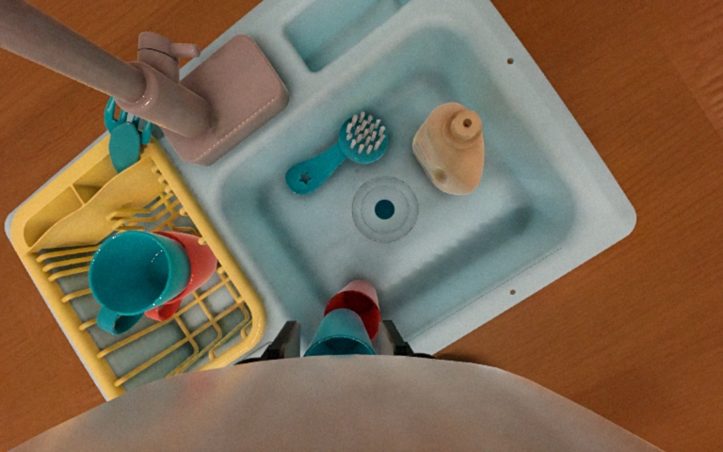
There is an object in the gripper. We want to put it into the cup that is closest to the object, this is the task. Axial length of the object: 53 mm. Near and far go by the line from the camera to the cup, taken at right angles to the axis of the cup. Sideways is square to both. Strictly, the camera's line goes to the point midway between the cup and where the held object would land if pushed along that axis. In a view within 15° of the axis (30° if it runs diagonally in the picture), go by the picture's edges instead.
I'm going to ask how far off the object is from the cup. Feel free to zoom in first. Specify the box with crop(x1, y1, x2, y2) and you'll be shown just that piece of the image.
crop(280, 250, 420, 390)
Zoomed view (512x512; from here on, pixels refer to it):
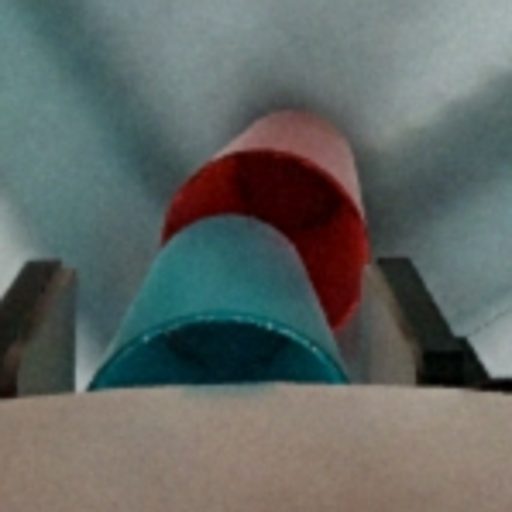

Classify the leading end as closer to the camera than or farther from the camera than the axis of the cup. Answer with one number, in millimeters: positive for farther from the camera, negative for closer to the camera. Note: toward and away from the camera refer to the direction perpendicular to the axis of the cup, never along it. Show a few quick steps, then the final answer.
Leading end at [228, 293], cup at [263, 254]
Gap along the axis ≈ 4.6 mm
Pushed straight in, it lands at [232, 283]
Its miss has a component of 39.2 px farther from the camera
Scale that way ≈ 4.92 px/mm
Offset = 39.2 / 4.92 = 8.0 mm
So: 8.0

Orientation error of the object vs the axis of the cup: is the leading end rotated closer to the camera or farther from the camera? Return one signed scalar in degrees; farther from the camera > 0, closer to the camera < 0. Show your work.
Leading end at [228, 293]
30 mm back along its center line: [223, 373]
If it were straight, that would be at [195, 373]
The difference has a component of 10.1 px closer to the camera
At about 5.96 px/mm, that's 10.1 / 5.96 = 1.7 mm
Its back end leans asin(1.7 / 30) = 3° that way, so its leading end points farther from the camera
So: 3

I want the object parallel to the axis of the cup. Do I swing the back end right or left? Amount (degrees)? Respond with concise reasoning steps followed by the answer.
Leading end at [228, 293]
30 mm back along its center line: [223, 373]
If it were straight, that would be at [195, 373]
The difference has a component of 26.7 px right
At about 6.22 px/mm, that's 26.7 / 6.22 = 4.3 mm
Its back end leans asin(4.3 / 30) = 8° that way, so its leading end points left
So: 8° left

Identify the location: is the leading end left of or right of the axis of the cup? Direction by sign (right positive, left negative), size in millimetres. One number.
-3.6

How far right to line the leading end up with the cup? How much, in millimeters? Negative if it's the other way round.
3.6

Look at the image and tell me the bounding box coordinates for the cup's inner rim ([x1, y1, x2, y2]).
[166, 156, 362, 351]

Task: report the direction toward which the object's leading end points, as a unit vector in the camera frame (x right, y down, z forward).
[-0.05, -0.04, 1.00]

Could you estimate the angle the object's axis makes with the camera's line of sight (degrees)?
24

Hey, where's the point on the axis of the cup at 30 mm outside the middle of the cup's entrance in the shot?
[238, 325]

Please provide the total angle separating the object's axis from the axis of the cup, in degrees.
9

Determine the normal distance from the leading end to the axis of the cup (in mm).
8.8
